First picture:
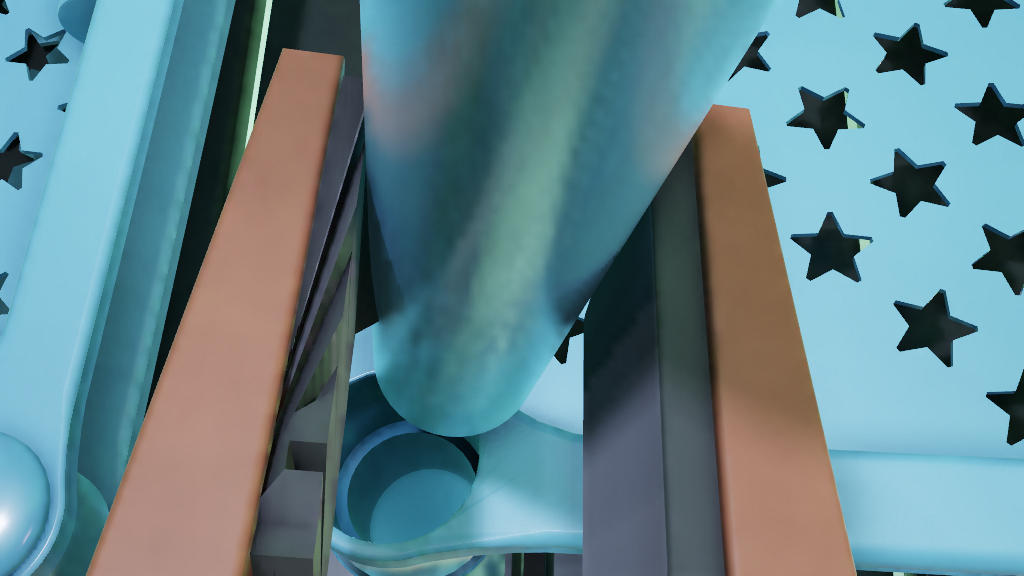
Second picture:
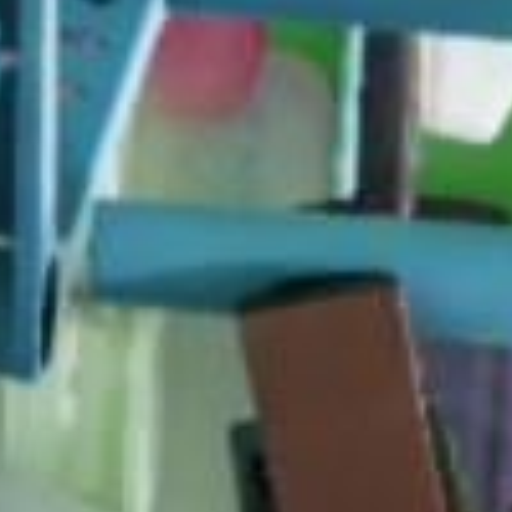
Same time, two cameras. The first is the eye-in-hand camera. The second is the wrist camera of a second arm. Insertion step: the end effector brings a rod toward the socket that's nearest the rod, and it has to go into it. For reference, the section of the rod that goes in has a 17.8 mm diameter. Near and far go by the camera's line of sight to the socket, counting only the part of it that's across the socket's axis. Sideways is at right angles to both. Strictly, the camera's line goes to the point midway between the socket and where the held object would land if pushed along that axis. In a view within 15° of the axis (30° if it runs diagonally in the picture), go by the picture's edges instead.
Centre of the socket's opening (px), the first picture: [390, 453]
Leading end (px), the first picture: [455, 359]
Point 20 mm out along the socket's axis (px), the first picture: [357, 392]
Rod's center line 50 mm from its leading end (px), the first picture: [509, 159]
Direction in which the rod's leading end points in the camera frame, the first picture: [-0.12, 0.33, 0.94]
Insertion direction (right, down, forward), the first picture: [0.06, 0.42, 0.91]
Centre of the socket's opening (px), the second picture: [49, 314]
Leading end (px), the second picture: [87, 248]
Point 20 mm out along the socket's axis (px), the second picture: [168, 327]
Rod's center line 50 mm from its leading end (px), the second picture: [382, 274]
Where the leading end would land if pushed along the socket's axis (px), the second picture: [57, 245]
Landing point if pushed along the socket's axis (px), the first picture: [459, 376]
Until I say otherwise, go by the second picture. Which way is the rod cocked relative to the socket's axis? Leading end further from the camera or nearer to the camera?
Nearer
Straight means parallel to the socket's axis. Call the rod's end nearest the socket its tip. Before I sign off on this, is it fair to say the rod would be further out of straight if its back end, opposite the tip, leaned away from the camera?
Yes
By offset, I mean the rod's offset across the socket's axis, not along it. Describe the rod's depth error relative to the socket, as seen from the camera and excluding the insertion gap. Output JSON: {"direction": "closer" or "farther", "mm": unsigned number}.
{"direction": "farther", "mm": 2}
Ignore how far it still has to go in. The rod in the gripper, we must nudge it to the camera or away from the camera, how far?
To the camera, 2 mm.
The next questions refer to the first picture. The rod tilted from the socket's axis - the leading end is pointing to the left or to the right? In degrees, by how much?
Left, 7.3°
